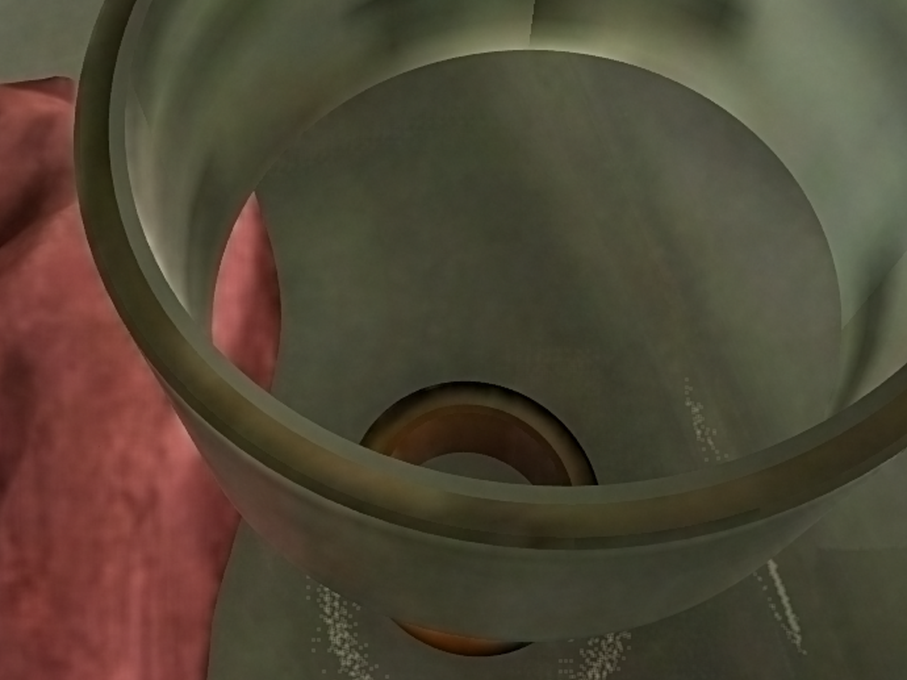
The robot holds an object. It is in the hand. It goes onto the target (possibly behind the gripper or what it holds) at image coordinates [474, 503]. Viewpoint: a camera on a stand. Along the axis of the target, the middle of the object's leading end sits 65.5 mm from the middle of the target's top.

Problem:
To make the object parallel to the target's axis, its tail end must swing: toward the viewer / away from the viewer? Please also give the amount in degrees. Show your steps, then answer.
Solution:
If it were straight, the object would be seen about 25° from end-on
It's seen about 26° from end-on
Its tail end leans 26 - 25 = 1° away from the viewer, so its bottom points toward the viewer
So: 1° toward
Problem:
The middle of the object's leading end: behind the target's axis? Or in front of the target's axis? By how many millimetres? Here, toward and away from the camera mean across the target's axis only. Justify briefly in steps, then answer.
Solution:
Bottom at x=516, y=303, target at x=474, y=503
Gap along the axis ≈ 65.5 mm
Pushed straight on, it lands at x=492, y=461
Its miss has a component of 44.2 px away from the viewer
Scale that way ≈ 5.42 px/mm
Offset = 44.2 / 5.42 = 8.2 mm
So: 8.2 mm behind
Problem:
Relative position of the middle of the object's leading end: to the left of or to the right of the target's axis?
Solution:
Right
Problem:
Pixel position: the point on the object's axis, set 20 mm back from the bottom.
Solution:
x=530, y=222
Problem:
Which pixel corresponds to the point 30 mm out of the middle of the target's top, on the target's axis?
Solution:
x=479, y=450
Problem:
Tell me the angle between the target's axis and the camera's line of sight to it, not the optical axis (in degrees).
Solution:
16
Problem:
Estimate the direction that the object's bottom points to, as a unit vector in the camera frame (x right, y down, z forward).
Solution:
[0.12, 0.32, 0.94]
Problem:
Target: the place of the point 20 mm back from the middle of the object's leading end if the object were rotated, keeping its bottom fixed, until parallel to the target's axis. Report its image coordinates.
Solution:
x=528, y=223
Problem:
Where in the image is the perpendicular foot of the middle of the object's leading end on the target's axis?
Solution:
x=489, y=361
